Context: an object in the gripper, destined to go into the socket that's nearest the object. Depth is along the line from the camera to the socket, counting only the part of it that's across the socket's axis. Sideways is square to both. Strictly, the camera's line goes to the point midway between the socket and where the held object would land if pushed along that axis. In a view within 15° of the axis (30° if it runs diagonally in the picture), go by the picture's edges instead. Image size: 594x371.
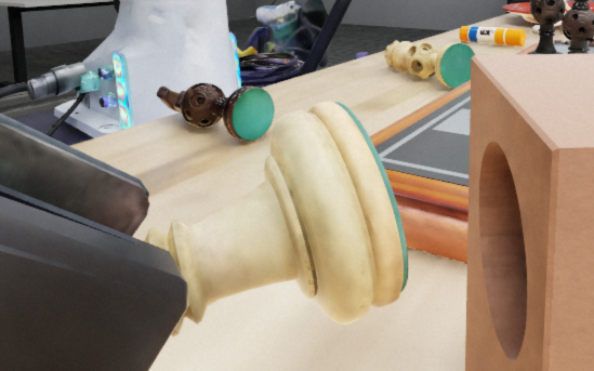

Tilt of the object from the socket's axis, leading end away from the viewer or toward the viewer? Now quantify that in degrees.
away, 17°
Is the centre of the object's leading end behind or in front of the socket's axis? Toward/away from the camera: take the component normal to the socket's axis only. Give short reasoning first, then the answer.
Leading end at [365, 194], socket at [498, 242]
Gap along the axis ≈ 19.7 mm
Pushed straight in, it lands at [499, 189]
Its miss has a component of 5.6 px toward the viewer
Scale that way ≈ 1.51 px/mm
Offset = 5.6 / 1.51 = 3.7 mm
Answer: in front
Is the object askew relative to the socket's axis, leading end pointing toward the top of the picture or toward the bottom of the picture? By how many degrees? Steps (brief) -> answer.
Leading end at [365, 194]
20 mm back along its center line: [223, 253]
If it were straight, that would be at [224, 199]
The difference has a component of 54.6 px toward the bottom of the picture
At about 7.97 px/mm, that's 54.6 / 7.97 = 6.9 mm
Its tail end leans asin(6.9 / 20) = 20° that way, so its leading end points toward the top of the picture
Answer: up, 20°
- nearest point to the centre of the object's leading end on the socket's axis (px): [366, 248]
